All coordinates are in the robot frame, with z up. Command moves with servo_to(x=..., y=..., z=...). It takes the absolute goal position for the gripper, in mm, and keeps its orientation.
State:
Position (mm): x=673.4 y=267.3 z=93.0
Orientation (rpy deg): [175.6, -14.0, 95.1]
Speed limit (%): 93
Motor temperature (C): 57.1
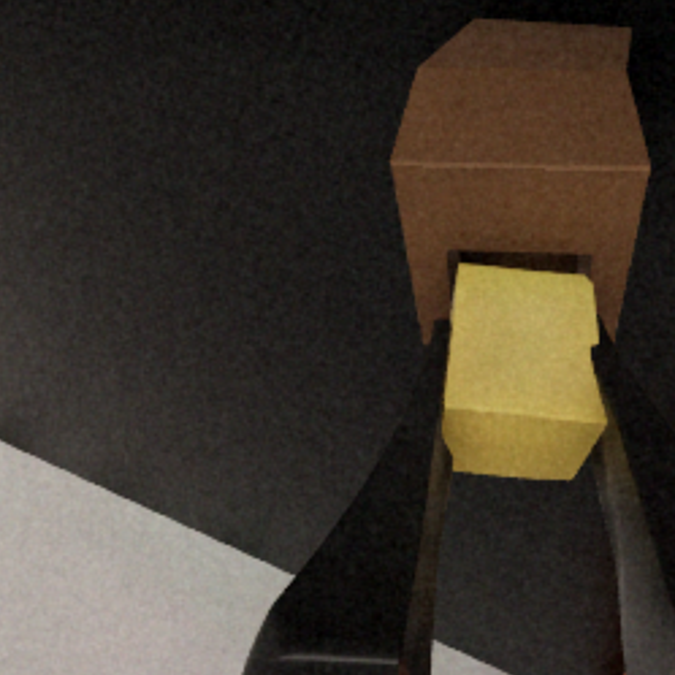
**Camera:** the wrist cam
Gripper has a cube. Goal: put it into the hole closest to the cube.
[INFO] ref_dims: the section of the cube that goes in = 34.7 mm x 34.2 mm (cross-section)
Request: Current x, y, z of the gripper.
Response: x=673.4 y=267.3 z=93.0
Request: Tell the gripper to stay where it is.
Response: servo_to(x=673.4, y=267.3, z=93.0)
